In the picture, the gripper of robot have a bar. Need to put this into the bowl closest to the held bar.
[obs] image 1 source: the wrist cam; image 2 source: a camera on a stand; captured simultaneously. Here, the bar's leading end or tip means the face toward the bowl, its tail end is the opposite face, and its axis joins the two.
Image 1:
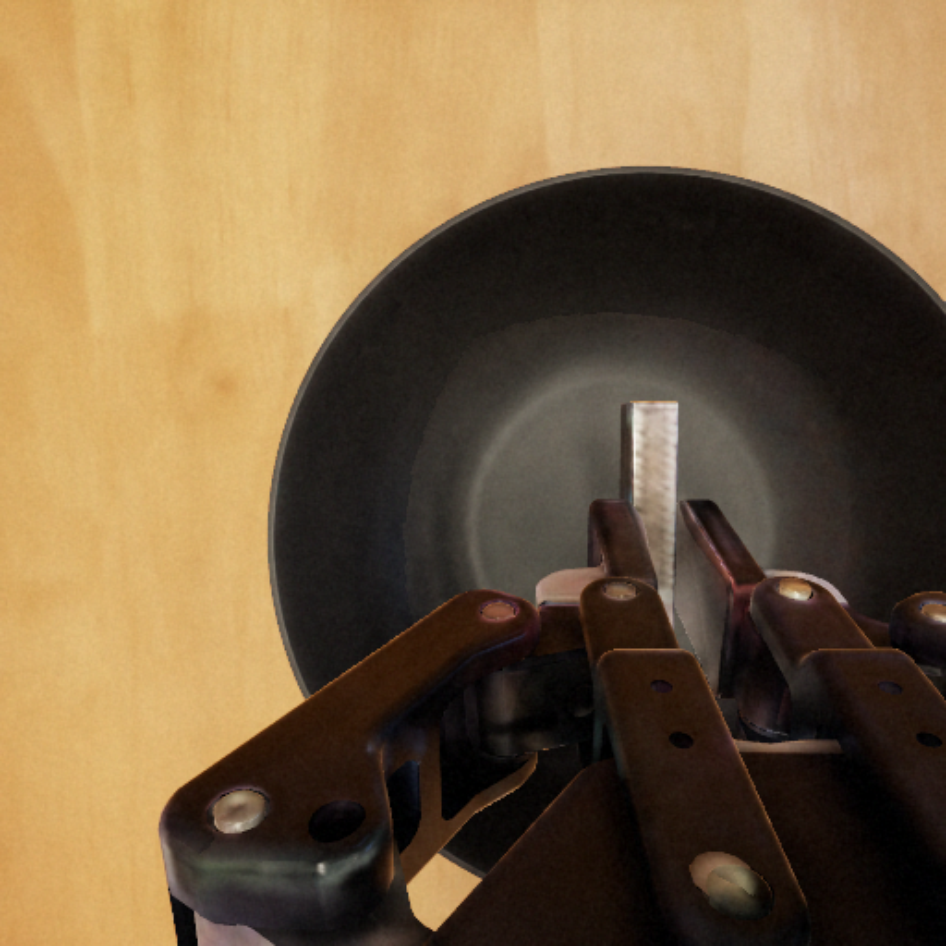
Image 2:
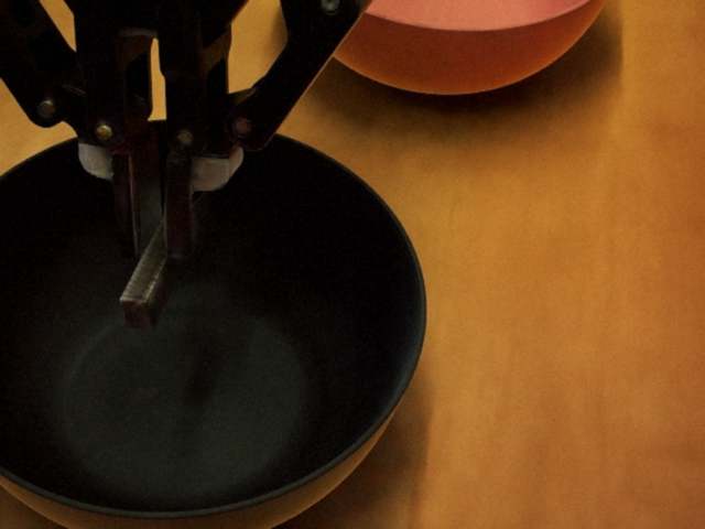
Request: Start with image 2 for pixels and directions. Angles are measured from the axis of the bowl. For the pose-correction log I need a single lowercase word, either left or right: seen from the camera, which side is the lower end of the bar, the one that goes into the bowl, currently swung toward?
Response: right

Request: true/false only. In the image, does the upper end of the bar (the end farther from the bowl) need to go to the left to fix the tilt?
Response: false

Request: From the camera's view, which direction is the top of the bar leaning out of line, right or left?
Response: Left

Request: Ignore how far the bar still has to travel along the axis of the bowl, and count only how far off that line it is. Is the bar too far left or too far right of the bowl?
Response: left

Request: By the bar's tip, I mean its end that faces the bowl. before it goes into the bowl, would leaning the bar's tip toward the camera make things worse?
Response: yes

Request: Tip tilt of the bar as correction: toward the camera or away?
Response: As correction, the tip should be tilted 7° away from the camera.
